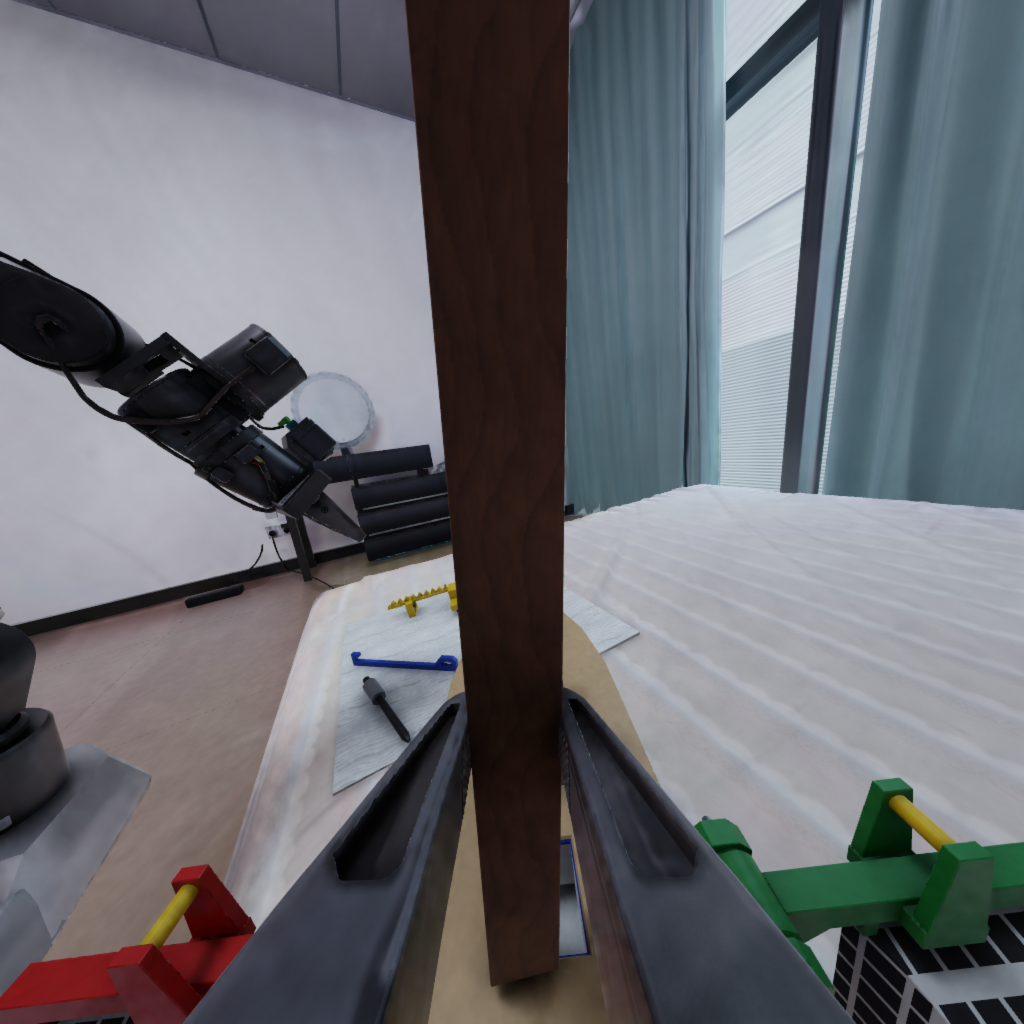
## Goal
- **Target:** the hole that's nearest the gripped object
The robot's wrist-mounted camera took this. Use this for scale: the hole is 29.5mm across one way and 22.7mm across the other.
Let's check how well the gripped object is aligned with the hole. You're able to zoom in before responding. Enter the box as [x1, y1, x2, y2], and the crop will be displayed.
[320, 664, 680, 1024]
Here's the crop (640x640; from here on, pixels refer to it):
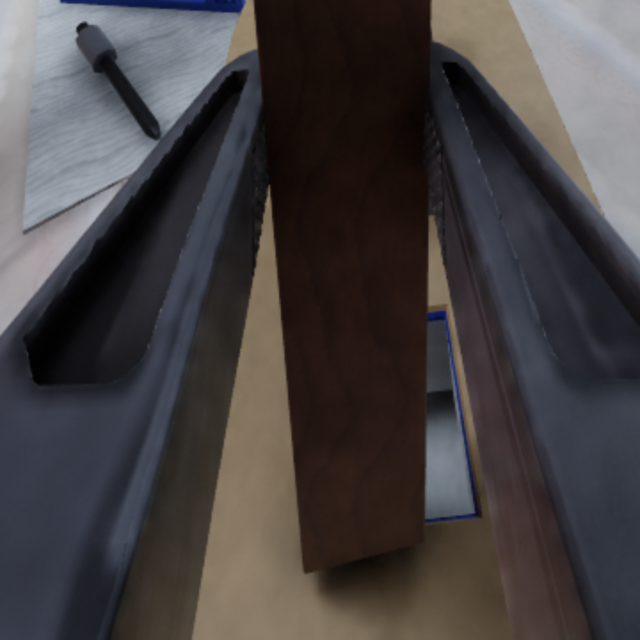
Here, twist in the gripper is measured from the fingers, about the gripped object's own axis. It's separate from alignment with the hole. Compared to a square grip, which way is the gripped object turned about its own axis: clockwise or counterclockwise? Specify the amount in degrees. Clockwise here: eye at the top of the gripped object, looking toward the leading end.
8° counterclockwise
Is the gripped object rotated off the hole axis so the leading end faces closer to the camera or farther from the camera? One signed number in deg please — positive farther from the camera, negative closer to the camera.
3
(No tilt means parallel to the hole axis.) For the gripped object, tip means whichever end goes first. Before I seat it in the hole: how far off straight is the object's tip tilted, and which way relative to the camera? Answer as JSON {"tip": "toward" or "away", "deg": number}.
{"tip": "away", "deg": 3}
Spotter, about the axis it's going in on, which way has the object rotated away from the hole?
Counterclockwise
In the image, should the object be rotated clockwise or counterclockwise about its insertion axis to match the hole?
clockwise
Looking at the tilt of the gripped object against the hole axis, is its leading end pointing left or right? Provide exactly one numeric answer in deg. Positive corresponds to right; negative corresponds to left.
-5
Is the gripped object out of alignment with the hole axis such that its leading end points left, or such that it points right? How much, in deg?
5° left
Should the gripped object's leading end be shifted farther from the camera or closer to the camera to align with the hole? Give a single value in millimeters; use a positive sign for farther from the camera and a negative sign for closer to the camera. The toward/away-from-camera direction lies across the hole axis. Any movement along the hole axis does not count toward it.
7.6
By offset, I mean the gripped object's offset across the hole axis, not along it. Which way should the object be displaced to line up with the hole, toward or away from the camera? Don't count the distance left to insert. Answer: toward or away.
away
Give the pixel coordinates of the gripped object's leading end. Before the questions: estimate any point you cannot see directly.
(355, 468)
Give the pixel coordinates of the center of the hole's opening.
(405, 403)
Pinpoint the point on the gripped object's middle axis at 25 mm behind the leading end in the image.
(351, 384)
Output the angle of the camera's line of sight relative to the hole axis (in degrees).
26
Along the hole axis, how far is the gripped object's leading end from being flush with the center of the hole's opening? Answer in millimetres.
3.1 mm
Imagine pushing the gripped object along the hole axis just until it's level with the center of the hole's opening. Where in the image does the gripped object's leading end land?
(357, 478)
